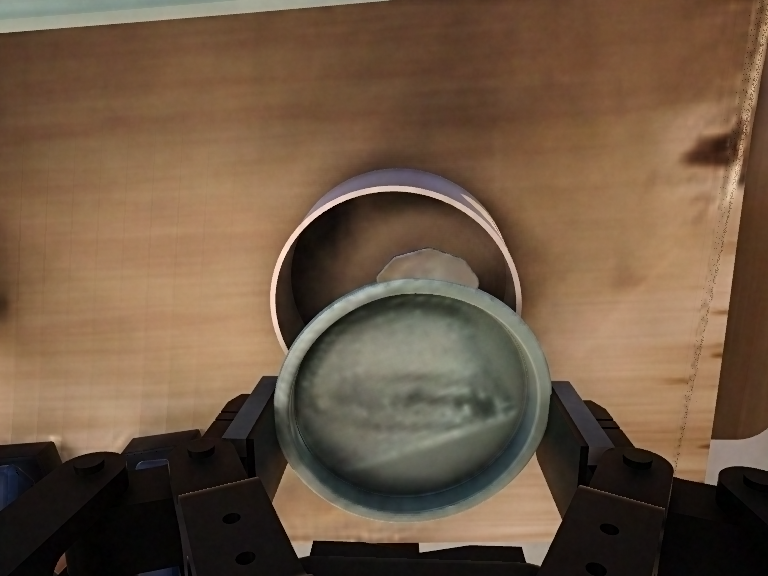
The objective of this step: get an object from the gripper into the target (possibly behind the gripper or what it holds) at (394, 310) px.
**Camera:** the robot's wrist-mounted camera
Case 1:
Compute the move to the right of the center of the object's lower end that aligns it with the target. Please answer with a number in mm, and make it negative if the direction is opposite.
-5.5
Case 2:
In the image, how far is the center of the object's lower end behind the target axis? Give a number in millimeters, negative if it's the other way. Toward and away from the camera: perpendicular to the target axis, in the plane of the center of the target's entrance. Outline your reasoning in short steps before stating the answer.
Leading end at (410, 393), target at (394, 310)
Gap along the axis ≈ 6.4 mm
Pushed straight in, it lands at (411, 380)
Its miss has a component of 67.9 px away from the viewer
Scale that way ≈ 3.53 px/mm
Offset = 67.9 / 3.53 = 19.2 mm
Answer: 19.2
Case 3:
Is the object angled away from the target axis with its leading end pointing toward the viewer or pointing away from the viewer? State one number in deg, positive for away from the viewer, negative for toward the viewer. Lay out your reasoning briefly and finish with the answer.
If it were straight, the object would be seen about 32° from end-on
It's seen about 31° from end-on
Its tail end leans 32 - 31 = 1° toward the viewer, so its leading end points away from the viewer
Answer: 1
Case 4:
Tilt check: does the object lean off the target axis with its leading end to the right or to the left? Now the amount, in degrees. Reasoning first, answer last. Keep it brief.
Leading end at (410, 393)
10 mm back along its center line: (415, 415)
If it were straight, that would be at (409, 416)
The difference has a component of 5.5 px to the right
At about 4.31 px/mm, that's 5.5 / 4.31 = 1.3 mm
Its tail end leans asin(1.3 / 10) = 7° that way, so its leading end points to the left
Answer: left, 7°
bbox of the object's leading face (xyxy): [297, 286, 522, 487]
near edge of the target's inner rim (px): (402, 190)
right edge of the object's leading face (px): (522, 394)
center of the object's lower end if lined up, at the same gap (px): (393, 321)
